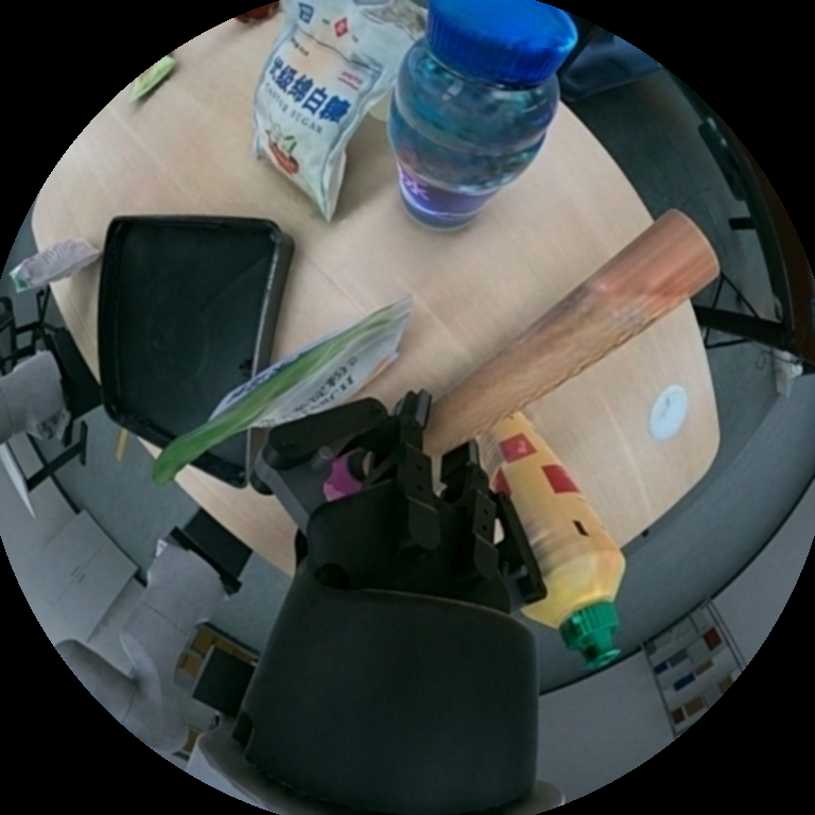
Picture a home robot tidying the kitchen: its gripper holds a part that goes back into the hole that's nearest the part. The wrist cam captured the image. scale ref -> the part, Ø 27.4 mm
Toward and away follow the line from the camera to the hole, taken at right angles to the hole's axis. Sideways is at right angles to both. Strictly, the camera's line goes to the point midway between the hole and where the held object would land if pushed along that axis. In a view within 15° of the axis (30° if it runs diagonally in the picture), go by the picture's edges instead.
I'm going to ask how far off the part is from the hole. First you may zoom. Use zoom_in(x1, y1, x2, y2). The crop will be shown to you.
zoom_in(300, 420, 440, 560)
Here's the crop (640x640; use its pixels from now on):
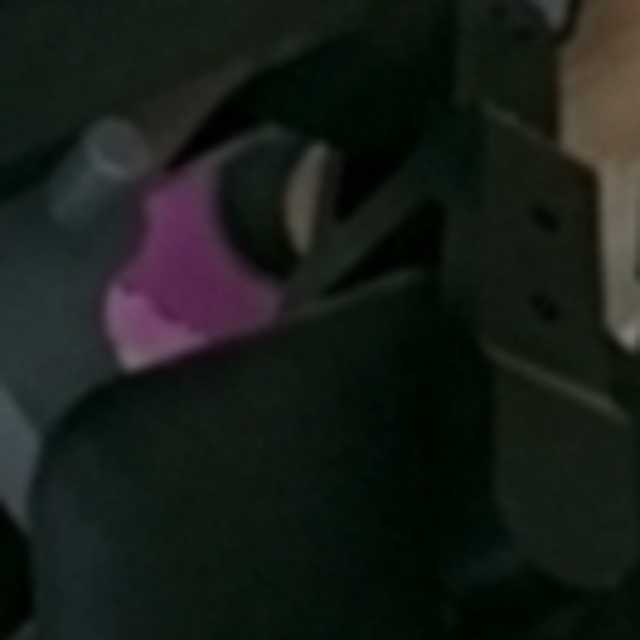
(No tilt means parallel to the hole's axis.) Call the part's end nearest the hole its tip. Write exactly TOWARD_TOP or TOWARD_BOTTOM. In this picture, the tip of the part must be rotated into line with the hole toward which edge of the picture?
TOWARD_TOP
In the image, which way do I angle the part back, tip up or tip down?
Tip up
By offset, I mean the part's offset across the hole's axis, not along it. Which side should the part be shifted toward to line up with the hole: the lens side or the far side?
the lens side
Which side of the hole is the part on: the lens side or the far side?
the far side
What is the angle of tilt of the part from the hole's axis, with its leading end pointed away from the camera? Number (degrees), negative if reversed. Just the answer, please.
-3.8
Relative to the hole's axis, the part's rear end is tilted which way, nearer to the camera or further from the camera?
further
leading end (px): [359, 217]
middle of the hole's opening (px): [296, 204]
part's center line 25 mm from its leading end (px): [430, 172]
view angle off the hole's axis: 25.3°
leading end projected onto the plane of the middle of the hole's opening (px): [331, 233]
